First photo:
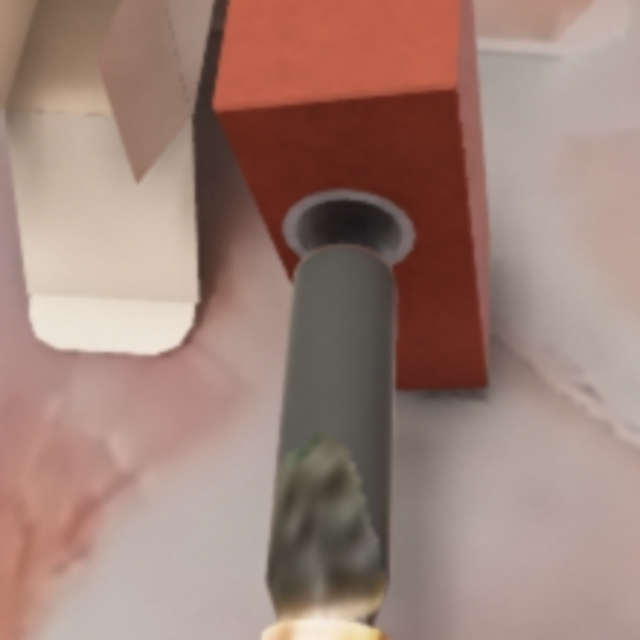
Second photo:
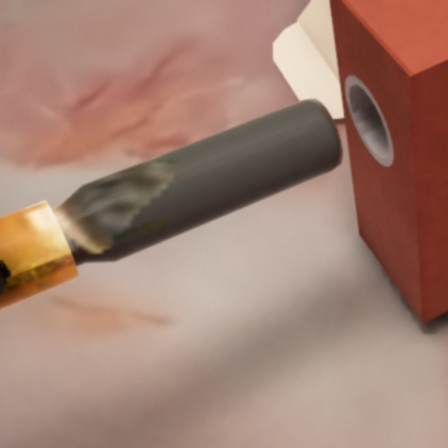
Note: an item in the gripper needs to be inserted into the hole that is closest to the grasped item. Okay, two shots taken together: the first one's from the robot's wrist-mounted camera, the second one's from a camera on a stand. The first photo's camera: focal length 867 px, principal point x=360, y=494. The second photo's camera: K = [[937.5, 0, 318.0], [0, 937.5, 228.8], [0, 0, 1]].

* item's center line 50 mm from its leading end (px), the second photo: x=105, y=220
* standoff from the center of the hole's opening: 11 mm
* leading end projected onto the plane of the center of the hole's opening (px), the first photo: x=349, y=220
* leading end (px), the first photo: x=344, y=278
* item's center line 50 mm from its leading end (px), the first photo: x=327, y=573
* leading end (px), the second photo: x=324, y=132
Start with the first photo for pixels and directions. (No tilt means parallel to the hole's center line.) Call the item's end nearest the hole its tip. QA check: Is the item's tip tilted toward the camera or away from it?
The tip is tilted 7° away from the camera.
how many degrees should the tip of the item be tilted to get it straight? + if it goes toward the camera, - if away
+7°
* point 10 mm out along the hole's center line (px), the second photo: x=328, y=139
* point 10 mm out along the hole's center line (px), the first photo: x=344, y=286
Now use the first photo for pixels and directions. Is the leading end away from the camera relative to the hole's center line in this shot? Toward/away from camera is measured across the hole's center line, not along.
no
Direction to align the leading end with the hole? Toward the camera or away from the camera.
away
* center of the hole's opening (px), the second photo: x=368, y=121
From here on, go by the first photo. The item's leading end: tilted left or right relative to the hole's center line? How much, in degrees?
left, 1°
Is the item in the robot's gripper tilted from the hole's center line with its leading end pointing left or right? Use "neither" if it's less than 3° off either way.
neither
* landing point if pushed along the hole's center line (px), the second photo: x=369, y=112
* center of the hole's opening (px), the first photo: x=348, y=234
